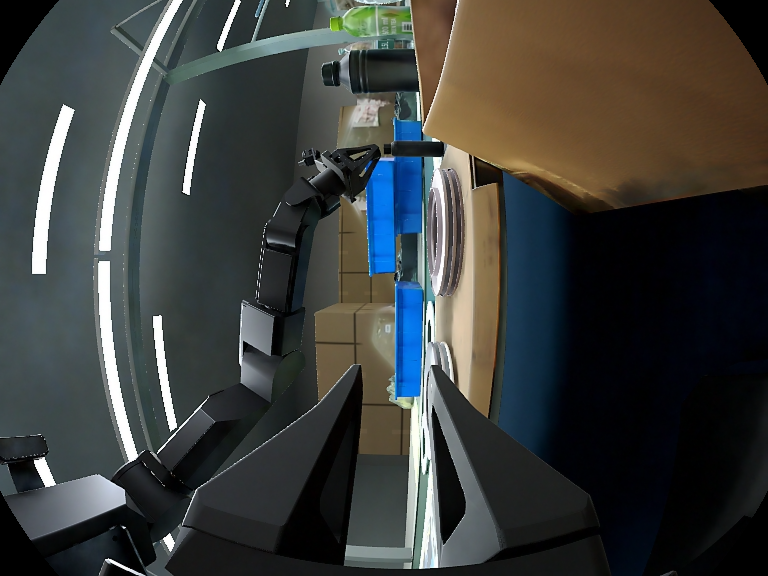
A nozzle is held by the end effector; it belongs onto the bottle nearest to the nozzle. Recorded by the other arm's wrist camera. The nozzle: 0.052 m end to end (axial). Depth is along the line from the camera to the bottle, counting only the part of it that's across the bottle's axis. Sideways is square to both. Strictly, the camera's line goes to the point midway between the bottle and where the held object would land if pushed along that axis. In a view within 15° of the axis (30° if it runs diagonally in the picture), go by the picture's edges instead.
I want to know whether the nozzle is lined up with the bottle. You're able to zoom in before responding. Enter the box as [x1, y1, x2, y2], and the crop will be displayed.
[310, 120, 410, 220]
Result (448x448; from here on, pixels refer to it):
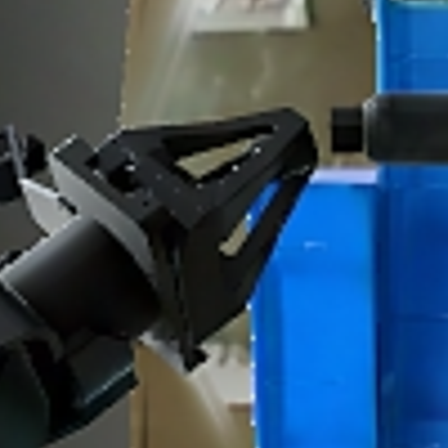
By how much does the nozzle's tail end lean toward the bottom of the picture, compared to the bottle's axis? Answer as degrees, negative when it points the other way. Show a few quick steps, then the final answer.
Leading end at (306, 138)
30 mm back along its center line: (242, 163)
If it were straight, that would be at (236, 140)
The difference has a component of 23.3 px toward the bottom of the picture
At about 2.26 px/mm, that's 23.3 / 2.26 = 10.3 mm
Its tail end leans asin(10.3 / 30) = 20° that way, so its leading end points toward the top of the picture
Answer: 20
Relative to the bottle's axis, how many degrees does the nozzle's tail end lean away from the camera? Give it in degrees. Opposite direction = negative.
-19
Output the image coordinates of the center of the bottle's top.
(330, 130)
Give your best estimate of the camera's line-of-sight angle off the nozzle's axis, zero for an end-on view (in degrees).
76°
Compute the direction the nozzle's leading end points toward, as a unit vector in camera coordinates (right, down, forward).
[0.89, -0.44, 0.08]
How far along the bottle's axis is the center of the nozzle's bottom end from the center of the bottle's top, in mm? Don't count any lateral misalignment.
11.3 mm
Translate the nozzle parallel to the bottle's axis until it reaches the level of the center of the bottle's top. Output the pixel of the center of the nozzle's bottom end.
(332, 137)
